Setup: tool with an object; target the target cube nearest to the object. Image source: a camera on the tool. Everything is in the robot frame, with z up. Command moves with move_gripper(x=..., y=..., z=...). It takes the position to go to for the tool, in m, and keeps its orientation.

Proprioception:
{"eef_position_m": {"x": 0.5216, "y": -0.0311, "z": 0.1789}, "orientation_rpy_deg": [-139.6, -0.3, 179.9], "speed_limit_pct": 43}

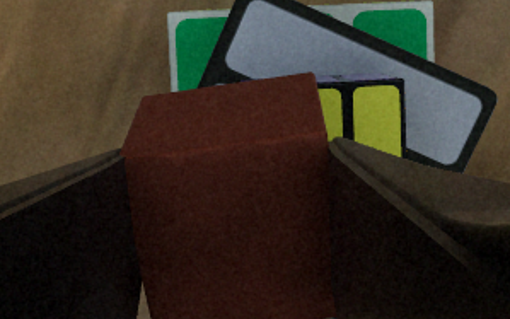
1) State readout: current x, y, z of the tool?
{"x": 0.5216, "y": -0.0311, "z": 0.1789}
